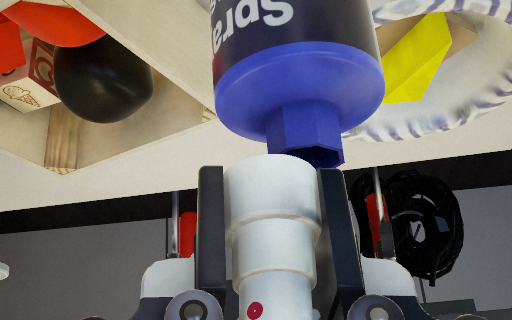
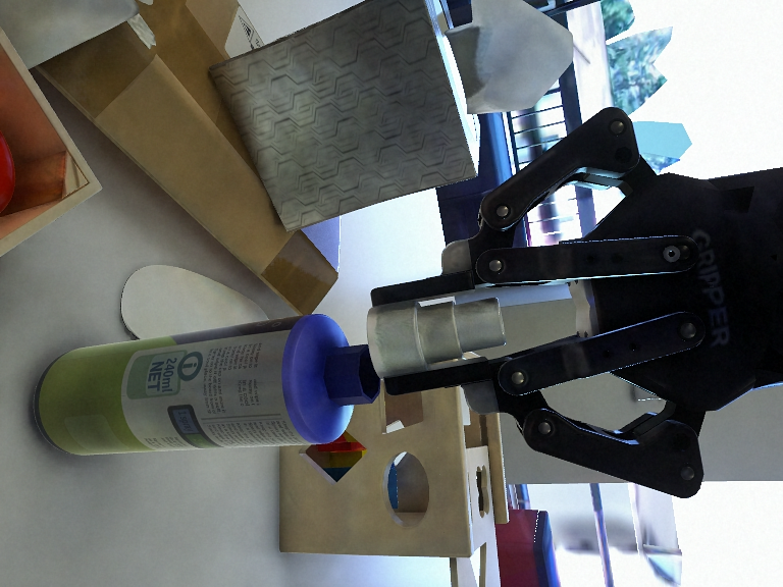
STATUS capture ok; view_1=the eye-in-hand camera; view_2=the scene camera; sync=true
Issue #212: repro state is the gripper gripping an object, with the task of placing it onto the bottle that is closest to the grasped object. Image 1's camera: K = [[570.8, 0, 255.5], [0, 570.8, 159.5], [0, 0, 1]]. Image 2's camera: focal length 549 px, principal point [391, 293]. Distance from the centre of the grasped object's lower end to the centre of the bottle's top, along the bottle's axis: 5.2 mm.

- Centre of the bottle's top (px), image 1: [307, 162]
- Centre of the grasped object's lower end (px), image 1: [269, 182]
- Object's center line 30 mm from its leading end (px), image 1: [275, 282]
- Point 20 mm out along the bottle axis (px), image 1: [315, 229]
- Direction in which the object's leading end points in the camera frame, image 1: [-0.04, -0.81, 0.58]
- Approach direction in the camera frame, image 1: [-0.07, -0.89, 0.45]
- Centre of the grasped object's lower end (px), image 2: [377, 343]
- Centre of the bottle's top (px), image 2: [369, 373]
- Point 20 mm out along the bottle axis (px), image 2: [419, 368]
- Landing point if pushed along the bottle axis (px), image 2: [364, 345]
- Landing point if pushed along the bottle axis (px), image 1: [268, 165]
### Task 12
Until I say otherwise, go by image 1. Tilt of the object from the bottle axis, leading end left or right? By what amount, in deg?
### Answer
Right, 1 degree
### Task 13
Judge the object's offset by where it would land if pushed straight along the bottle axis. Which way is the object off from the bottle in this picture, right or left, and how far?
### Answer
Left, 11.1 mm
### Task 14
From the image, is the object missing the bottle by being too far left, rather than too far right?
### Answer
Yes
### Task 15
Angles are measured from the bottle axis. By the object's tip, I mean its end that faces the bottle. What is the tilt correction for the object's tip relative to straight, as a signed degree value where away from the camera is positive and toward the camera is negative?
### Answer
-9°
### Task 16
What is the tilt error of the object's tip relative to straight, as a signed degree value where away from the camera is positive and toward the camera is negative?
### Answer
+9°
